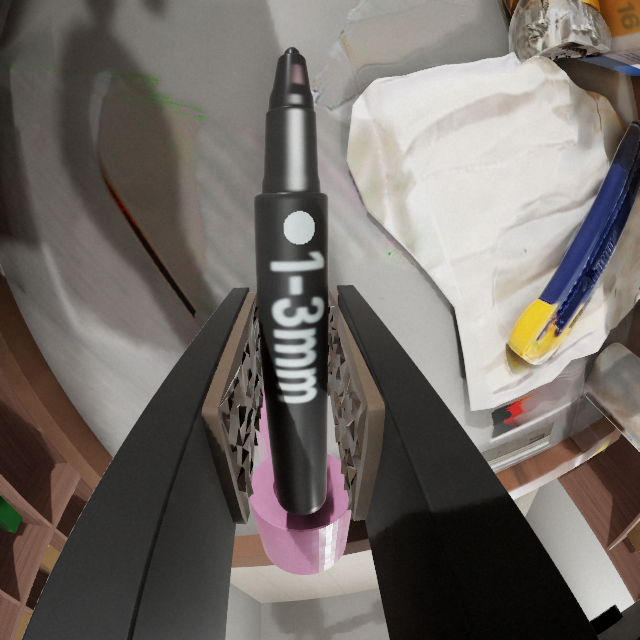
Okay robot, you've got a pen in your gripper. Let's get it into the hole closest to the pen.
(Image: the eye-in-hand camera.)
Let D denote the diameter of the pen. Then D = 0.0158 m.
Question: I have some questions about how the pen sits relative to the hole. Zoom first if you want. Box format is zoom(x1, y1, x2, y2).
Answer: zoom(160, 360, 440, 640)
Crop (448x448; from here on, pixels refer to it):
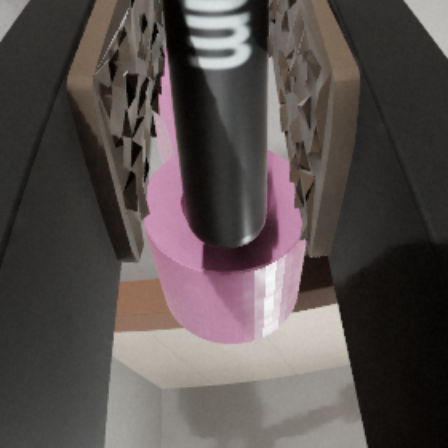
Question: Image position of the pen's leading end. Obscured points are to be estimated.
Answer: x=226, y=222
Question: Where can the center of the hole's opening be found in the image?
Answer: x=225, y=200
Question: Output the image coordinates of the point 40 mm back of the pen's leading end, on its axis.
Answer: x=218, y=57
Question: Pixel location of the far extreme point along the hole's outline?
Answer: x=223, y=167
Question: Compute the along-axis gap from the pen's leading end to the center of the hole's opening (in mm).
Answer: 3 mm
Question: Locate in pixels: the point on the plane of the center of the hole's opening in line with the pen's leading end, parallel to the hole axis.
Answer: x=227, y=228
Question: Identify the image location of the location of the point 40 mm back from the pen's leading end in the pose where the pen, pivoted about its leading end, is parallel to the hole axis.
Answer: x=219, y=74
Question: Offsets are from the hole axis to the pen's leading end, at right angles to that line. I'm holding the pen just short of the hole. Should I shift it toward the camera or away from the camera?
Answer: I should shift it away from the camera.
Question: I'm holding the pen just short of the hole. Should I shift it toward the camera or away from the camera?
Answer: I should shift it away from the camera.
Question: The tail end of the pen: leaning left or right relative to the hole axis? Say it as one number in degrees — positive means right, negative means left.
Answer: 0
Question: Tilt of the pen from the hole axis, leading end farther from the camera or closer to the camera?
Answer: Closer
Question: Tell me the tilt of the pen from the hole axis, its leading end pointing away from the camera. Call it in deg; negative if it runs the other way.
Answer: -6
